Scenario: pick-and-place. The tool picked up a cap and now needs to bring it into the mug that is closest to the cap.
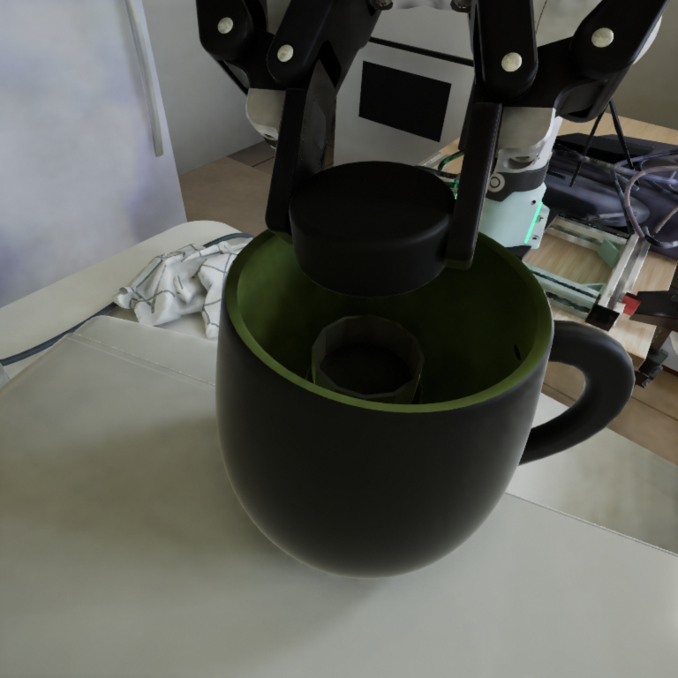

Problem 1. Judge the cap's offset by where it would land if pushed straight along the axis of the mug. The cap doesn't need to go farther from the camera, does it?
No, it doesn't.
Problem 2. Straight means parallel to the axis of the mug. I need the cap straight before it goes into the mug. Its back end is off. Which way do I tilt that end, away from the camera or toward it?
Away from the camera.
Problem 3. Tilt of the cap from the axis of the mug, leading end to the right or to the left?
Right
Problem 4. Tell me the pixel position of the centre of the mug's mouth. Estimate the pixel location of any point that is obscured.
(386, 284)
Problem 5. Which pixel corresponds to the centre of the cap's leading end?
(371, 251)
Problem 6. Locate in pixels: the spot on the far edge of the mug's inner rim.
(395, 210)
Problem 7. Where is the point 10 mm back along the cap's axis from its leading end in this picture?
(371, 220)
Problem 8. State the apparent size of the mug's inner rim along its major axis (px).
306 px
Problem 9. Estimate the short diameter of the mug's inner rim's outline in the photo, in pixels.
190 px
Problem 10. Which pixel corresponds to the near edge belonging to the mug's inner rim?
(373, 401)
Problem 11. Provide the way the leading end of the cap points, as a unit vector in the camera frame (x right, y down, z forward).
[0.05, 0.70, 0.71]
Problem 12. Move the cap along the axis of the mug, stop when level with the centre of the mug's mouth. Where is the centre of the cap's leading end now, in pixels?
(369, 265)
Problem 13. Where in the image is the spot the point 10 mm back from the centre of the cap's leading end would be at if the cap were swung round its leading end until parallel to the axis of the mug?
(375, 219)
